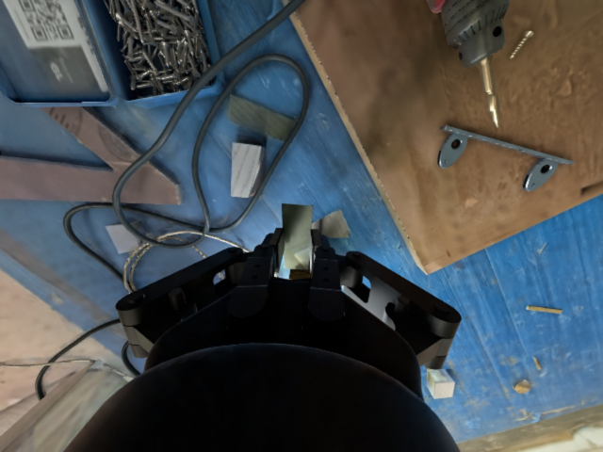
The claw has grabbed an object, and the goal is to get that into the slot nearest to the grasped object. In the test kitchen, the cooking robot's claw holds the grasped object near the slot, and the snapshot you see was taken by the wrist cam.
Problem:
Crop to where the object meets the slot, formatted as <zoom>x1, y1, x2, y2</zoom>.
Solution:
<zoom>250, 190, 360, 300</zoom>
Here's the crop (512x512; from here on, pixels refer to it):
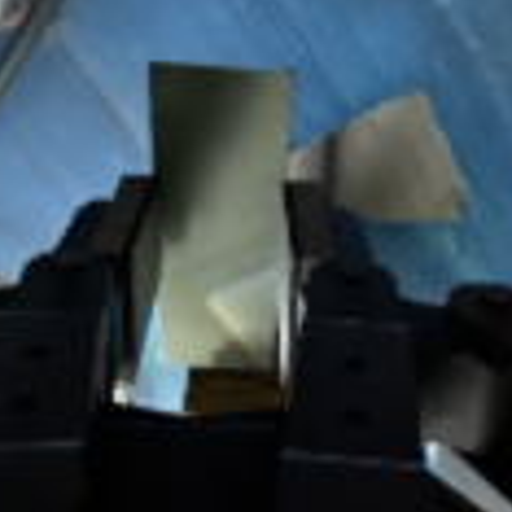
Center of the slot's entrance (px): [269, 385]
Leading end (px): [215, 367]
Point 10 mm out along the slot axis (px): [271, 343]
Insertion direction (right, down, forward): [-0.02, 0.94, 0.33]
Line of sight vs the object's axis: 45°
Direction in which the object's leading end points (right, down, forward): [-0.03, 0.85, 0.52]
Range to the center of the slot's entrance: 18.7 cm
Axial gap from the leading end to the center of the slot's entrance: 2.3 mm
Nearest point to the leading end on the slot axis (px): [269, 375]
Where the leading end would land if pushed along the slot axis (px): [215, 377]
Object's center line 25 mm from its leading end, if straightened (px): [217, 261]
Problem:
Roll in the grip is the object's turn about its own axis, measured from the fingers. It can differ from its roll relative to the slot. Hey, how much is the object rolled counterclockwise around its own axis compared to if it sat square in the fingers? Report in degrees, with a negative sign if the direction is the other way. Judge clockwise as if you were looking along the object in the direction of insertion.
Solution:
-2
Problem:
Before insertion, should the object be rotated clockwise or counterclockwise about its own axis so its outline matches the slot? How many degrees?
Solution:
1° counterclockwise
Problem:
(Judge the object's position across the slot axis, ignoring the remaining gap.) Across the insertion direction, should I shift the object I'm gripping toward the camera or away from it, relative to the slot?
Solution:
I should shift it toward the camera.
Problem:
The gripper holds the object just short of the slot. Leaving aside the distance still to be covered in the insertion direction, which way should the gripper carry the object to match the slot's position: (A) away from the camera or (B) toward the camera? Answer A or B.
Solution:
B
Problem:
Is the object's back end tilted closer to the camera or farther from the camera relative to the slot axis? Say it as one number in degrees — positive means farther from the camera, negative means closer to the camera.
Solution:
-12
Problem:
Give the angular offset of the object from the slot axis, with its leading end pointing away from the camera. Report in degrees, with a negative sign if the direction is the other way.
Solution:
+12
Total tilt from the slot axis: 12°
